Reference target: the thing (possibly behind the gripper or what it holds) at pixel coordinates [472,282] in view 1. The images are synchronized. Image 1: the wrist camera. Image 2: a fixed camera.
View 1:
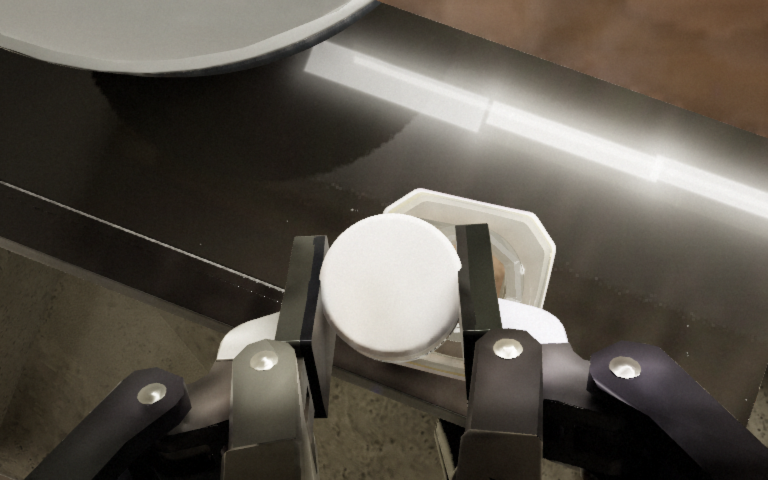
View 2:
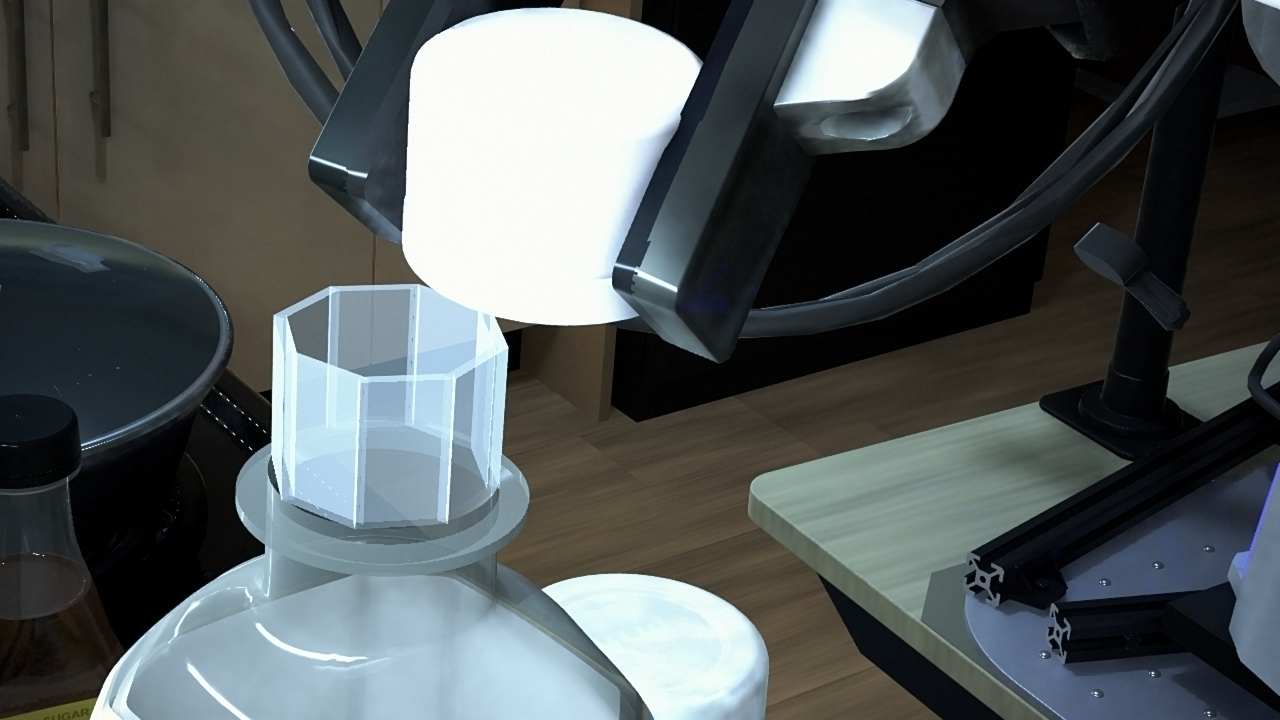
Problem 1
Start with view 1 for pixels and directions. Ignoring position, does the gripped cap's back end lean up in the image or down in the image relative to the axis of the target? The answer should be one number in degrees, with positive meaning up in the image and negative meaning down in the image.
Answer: 5

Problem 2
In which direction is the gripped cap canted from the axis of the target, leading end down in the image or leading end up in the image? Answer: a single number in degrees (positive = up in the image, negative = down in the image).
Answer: -5

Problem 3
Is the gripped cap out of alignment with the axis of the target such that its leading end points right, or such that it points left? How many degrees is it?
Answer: right, 3°

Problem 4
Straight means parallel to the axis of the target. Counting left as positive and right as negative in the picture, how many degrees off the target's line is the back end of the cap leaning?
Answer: 3°

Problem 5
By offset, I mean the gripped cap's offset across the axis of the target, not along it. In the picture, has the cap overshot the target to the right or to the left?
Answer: It has overshot to the left.

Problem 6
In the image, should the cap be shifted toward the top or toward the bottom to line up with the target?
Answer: Toward the top

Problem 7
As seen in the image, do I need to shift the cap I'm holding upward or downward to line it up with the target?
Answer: upward
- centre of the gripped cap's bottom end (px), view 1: (396, 294)
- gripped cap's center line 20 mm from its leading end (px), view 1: (390, 286)
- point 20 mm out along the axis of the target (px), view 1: (480, 281)
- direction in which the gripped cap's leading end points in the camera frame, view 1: [0.08, 0.16, 0.98]
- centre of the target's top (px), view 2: (389, 330)
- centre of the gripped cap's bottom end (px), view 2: (554, 248)
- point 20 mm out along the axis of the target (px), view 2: (395, 161)
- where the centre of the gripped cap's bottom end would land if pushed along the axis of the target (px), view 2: (545, 373)
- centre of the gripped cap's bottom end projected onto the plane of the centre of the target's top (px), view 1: (396, 294)
